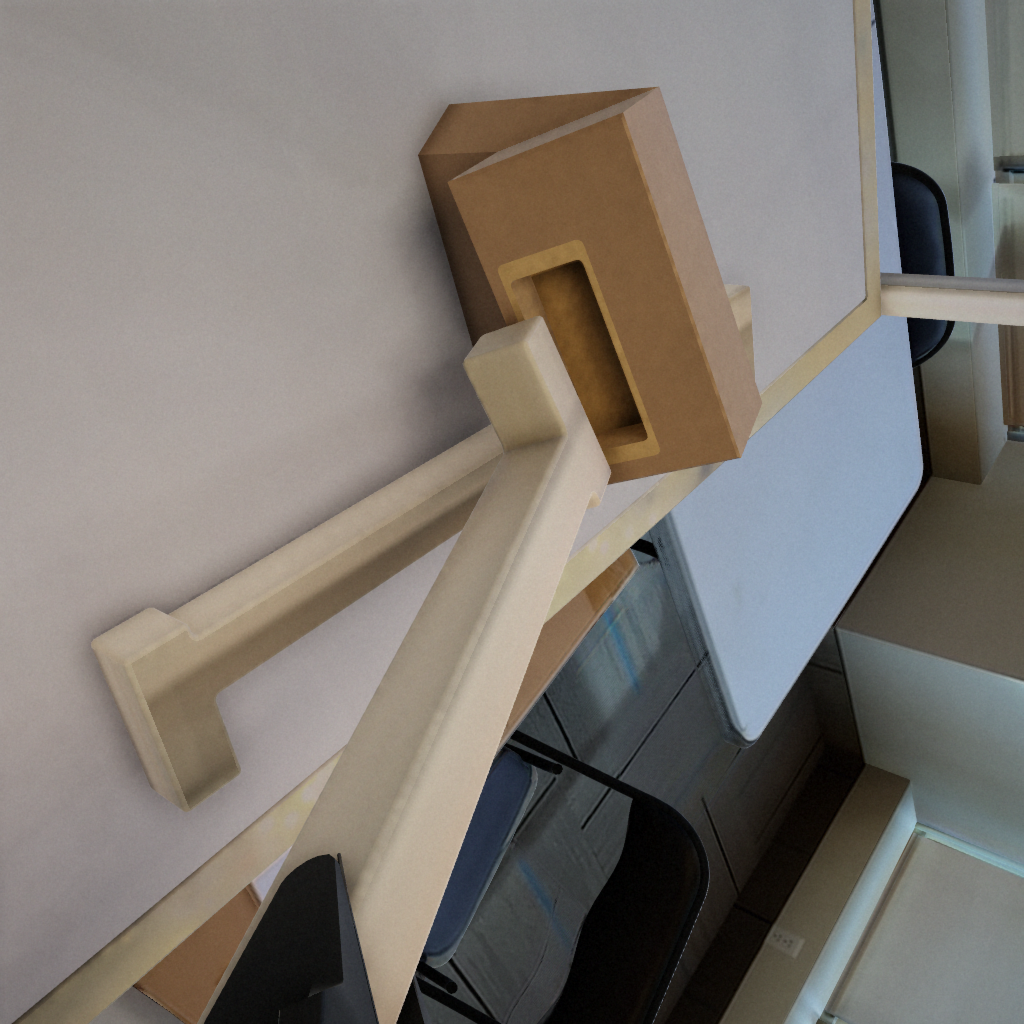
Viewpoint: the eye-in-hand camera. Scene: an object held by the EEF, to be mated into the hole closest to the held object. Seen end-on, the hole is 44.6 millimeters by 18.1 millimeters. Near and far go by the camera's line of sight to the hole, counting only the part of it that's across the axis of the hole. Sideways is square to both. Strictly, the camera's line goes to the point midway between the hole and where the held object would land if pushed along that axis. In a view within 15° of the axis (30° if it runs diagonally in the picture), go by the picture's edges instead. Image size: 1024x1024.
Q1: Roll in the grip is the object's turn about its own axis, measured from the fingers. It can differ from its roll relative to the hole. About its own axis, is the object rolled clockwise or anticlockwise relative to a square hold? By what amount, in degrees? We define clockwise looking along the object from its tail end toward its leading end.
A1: Clockwise, 1°

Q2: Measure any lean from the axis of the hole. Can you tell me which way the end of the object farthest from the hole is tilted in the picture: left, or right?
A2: Right

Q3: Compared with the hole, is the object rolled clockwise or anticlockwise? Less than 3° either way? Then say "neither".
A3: neither

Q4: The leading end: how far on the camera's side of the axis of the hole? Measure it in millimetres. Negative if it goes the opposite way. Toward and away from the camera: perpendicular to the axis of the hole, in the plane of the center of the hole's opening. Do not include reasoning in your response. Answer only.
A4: -12.3

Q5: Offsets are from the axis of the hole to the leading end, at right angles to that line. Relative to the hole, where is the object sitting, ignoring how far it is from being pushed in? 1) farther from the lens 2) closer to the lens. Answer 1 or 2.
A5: 1

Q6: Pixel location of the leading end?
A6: (548, 404)

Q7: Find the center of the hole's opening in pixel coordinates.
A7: (580, 362)

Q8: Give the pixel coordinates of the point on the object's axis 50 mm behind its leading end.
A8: (490, 519)

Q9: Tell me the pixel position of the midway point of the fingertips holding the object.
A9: (356, 900)

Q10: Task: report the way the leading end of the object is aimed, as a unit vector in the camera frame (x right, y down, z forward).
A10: [0.25, -0.53, 0.81]

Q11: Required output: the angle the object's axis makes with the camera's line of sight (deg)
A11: 30°

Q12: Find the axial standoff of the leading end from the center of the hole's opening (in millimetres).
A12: 3.1 mm

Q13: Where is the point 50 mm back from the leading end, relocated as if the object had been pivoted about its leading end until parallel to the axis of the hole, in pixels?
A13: (464, 511)

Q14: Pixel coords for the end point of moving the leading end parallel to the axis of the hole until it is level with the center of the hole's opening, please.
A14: (552, 399)

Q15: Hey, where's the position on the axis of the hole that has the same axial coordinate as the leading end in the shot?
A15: (576, 367)
